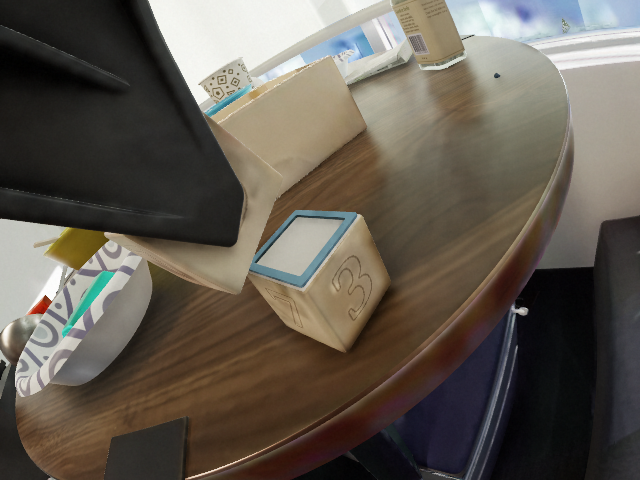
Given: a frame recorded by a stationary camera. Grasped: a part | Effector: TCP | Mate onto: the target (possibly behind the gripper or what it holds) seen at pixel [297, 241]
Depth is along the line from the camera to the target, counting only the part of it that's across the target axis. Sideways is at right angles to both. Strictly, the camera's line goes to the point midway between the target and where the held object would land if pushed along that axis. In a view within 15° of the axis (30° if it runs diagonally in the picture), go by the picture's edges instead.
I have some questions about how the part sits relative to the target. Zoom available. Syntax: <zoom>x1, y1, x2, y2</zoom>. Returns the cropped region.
<zoom>130, 140, 420, 430</zoom>
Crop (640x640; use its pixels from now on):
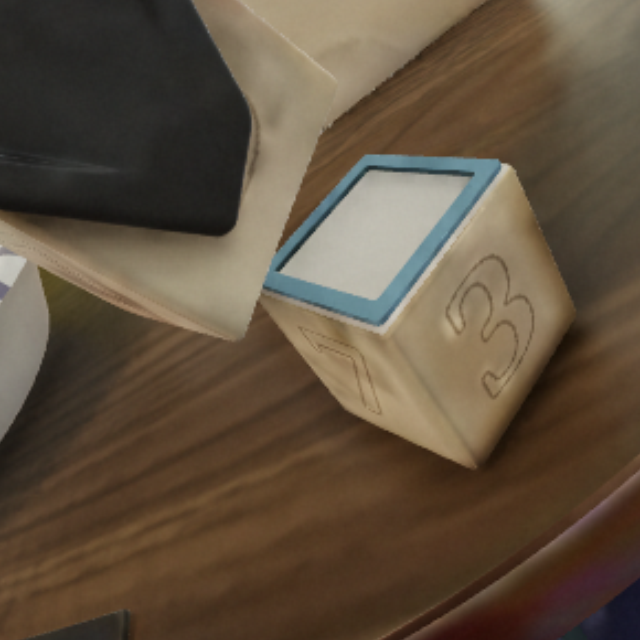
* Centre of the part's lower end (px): (225, 208)
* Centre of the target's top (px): (369, 223)
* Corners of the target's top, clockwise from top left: (365, 153), (508, 156), (377, 323), (246, 283)
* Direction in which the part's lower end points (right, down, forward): [0.65, 0.42, 0.64]
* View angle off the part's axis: 64.3°
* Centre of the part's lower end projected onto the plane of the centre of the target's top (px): (293, 292)
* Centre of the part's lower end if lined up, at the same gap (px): (309, 136)
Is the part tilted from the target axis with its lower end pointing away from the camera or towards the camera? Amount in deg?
Away, 8.2°
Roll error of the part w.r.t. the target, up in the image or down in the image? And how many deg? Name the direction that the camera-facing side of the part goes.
Up, 5.4°
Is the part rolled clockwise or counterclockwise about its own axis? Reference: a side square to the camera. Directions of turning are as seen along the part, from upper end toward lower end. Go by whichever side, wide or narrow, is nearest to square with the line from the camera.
Counterclockwise
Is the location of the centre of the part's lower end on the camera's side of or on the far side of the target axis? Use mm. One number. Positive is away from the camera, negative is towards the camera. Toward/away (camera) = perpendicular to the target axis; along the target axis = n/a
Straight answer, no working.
-2.5
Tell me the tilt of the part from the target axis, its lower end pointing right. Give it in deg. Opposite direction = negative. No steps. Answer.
+19.6
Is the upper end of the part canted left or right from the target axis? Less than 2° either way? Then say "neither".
Left
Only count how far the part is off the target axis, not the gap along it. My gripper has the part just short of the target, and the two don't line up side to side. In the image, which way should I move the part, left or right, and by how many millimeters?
Right, 13.2 mm
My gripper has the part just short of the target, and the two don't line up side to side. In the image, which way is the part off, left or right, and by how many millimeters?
Left, 13.2 mm
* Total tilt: 21.2°
